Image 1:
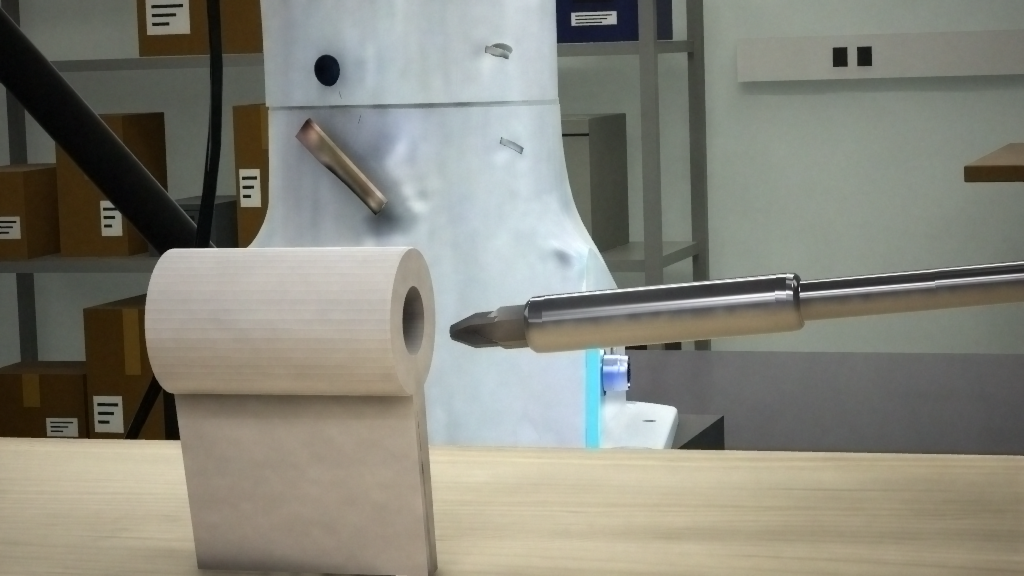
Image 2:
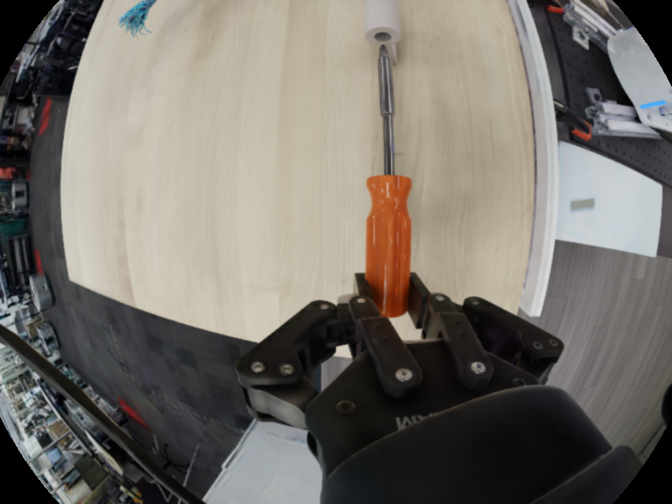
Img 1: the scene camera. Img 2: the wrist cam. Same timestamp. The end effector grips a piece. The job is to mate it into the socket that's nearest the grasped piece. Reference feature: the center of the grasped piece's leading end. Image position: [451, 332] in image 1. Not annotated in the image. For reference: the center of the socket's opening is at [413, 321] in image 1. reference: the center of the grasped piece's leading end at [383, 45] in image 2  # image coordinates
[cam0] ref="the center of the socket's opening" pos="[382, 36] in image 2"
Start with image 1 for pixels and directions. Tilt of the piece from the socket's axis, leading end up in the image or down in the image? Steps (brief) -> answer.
Leading end at [451, 332]
50 mm back along its center line: [732, 308]
If it were straight, that would be at [733, 333]
The difference has a component of 25.0 px up in the image
At about 5.89 px/mm, that's 25.0 / 5.89 = 4.2 mm
Its rear end leans asin(4.2 / 50) = 5° that way, so its leading end points down in the image
Answer: down
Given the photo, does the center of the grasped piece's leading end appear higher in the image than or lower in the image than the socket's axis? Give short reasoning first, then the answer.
Leading end at [451, 332], socket at [413, 321]
Gap along the axis ≈ 7.0 mm
Pushed straight in, it lands at [413, 332]
Its miss has a component of 11.3 px down in the image
Scale that way ≈ 5.67 px/mm
Offset = 11.3 / 5.67 = 2.0 mm
Answer: lower
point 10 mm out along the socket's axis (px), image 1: [467, 321]
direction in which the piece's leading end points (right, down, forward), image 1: [-0.96, 0.09, 0.25]
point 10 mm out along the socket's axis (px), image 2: [383, 47]
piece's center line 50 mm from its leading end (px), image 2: [387, 101]
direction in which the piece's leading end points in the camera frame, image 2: [0.01, -0.99, -0.11]
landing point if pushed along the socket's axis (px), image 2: [382, 38]
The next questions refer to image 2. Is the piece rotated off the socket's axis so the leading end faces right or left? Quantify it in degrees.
left, 1 degree
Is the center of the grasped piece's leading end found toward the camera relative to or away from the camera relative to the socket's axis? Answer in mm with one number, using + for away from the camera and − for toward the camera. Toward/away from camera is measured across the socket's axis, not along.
2.0
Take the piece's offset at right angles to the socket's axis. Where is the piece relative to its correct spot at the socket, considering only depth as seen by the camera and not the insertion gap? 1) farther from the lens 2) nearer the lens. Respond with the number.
1
